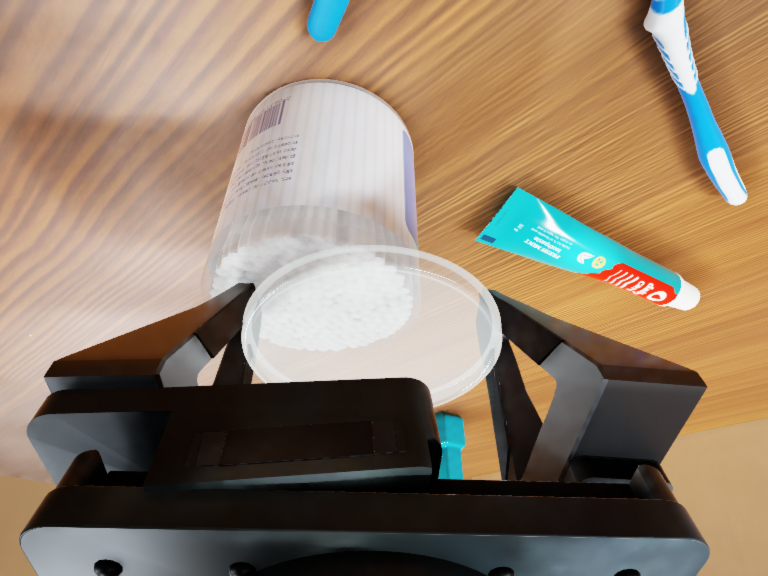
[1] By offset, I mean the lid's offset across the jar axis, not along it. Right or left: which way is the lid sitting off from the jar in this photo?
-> right
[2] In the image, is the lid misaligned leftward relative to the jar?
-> No
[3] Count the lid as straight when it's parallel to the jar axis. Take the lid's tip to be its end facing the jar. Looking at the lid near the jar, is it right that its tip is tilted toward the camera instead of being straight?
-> No
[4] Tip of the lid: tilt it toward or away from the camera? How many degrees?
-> Toward, 7°
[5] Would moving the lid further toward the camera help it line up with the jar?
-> No
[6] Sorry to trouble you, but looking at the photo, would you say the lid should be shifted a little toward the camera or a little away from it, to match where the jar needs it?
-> away
